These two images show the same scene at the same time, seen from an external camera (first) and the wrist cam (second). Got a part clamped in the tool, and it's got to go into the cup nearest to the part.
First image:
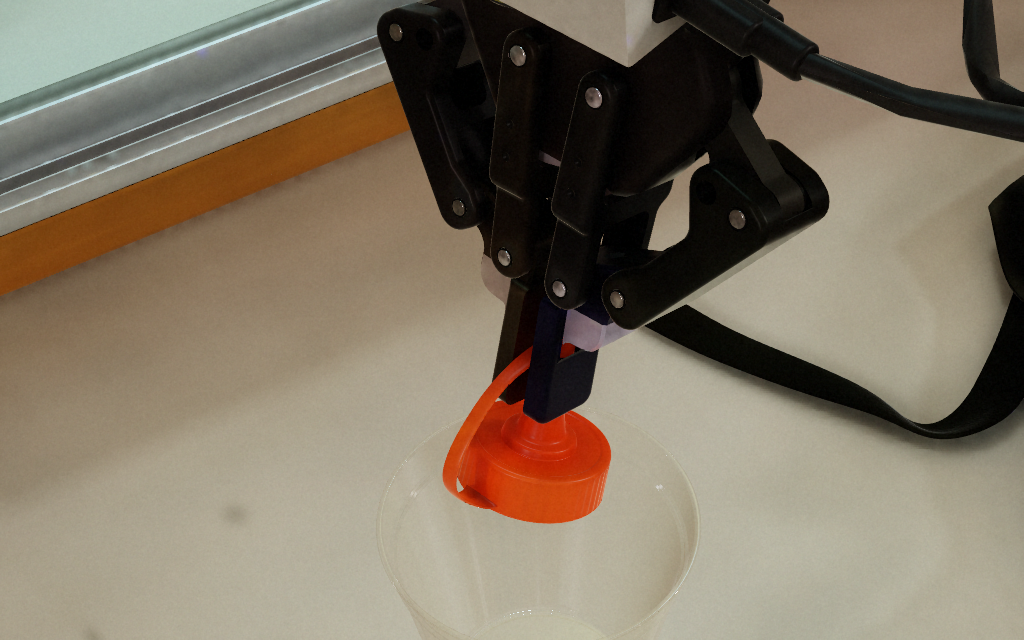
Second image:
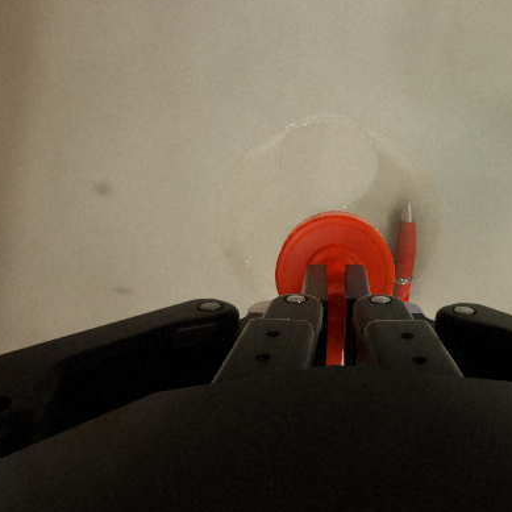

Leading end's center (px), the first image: (527,480)
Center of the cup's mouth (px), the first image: (538,520)
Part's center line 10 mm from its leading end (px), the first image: (533,450)
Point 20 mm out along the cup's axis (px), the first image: (537,474)
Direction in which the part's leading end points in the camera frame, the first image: [-0.18, 0.85, 0.49]
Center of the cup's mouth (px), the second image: (330,228)
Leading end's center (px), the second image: (334,270)
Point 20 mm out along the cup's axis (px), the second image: (332,252)
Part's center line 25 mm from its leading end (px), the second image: (335,286)
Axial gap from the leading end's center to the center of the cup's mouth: 0.0233 m
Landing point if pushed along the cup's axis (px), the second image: (333,240)
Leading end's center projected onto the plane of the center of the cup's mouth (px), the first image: (528,533)
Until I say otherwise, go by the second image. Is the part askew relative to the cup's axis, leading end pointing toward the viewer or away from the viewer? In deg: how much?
19° away
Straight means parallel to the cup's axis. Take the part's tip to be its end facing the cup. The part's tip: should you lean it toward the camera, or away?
toward
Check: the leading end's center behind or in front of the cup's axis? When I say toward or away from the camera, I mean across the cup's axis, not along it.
Behind
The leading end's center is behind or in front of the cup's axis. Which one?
Behind
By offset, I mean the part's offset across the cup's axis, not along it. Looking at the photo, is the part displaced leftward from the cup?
No
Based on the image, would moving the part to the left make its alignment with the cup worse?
No
